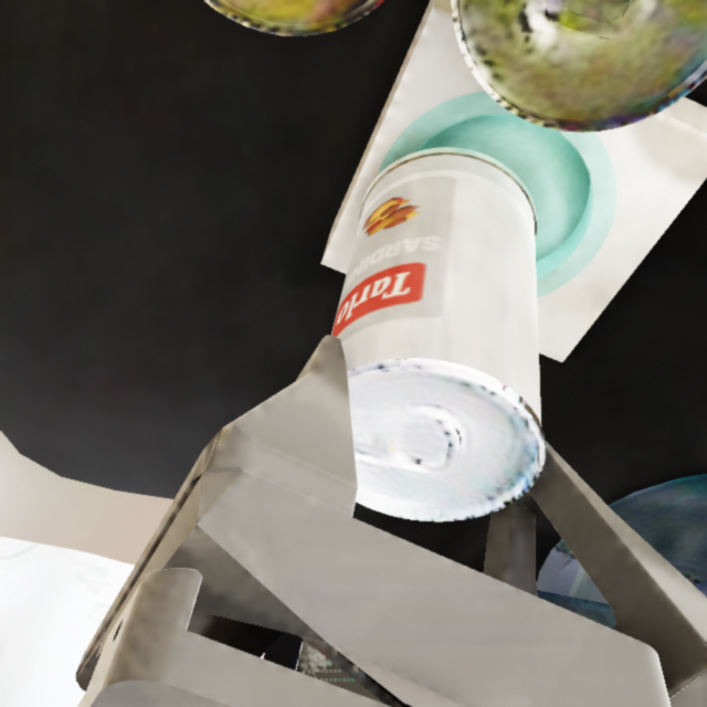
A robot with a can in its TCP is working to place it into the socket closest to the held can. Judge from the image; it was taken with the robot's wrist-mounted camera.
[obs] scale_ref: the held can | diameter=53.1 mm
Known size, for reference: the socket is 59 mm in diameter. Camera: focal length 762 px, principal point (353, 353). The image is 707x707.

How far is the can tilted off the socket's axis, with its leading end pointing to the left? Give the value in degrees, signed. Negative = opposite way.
-1.2

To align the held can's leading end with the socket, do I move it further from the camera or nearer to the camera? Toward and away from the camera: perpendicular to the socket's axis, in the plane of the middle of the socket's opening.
Nearer

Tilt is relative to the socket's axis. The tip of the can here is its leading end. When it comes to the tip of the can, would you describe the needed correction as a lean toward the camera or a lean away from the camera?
Away

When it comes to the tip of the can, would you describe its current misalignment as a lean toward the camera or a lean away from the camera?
Toward
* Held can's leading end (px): (446, 226)
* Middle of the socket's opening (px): (491, 208)
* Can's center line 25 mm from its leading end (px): (441, 277)
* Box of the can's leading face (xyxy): [360, 147, 536, 295]
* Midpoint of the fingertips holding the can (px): (423, 405)
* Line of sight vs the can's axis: 34.4°
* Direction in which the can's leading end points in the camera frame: [0.15, -0.69, 0.71]
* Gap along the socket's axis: 5.3 mm
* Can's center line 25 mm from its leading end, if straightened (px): (442, 271)
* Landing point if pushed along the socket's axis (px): (447, 218)
